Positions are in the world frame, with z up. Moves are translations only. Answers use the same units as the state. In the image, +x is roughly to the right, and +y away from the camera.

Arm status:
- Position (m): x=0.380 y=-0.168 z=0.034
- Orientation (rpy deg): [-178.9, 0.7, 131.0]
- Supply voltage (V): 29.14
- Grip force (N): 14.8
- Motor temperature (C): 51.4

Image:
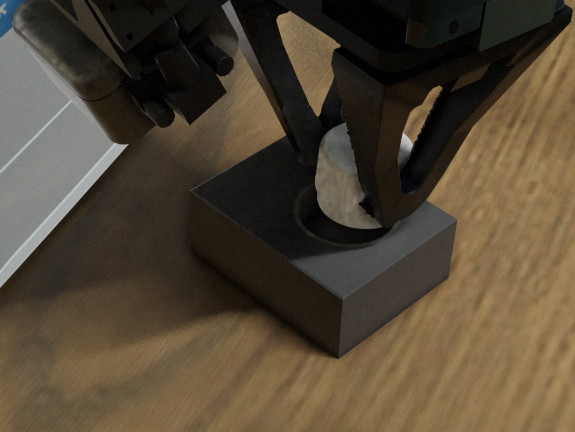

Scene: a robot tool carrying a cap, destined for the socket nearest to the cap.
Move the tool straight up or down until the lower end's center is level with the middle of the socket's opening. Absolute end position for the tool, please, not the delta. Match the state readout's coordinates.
x=0.380 y=-0.168 z=0.032
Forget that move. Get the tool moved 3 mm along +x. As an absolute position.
x=0.383 y=-0.168 z=0.034
